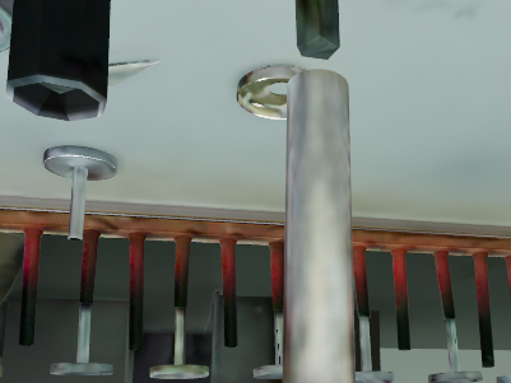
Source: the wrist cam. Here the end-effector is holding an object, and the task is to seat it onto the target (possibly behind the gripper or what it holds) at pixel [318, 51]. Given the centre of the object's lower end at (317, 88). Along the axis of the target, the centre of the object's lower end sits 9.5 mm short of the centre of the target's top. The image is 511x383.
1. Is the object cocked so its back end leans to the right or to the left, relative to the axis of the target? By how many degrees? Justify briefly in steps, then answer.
Leading end at (317, 88)
50 mm back along its center line: (318, 330)
If it were straight, that would be at (318, 337)
The difference has a component of 0.2 px to the left
At about 5.58 px/mm, that's 0.2 / 5.58 = 0.0 mm
Its back end leans asin(0.0 / 50) = 0° that way
Final answer: 0°
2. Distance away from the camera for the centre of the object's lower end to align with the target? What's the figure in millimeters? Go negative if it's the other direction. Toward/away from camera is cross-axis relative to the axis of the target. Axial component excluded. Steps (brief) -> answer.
Leading end at (317, 88), target at (318, 51)
Gap along the axis ≈ 9.5 mm
Pushed straight on, it lands at (317, 45)
Its miss has a component of 5.6 px nearer to the camera
Scale that way ≈ 2.59 px/mm
Offset = 5.6 / 2.59 = 2.2 mm
Final answer: 2.2
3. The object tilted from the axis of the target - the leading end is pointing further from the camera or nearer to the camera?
Further
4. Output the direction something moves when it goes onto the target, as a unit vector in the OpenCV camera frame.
[0.00, -0.98, 0.22]
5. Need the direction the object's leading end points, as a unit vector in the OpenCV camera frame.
[0.00, -0.94, 0.35]
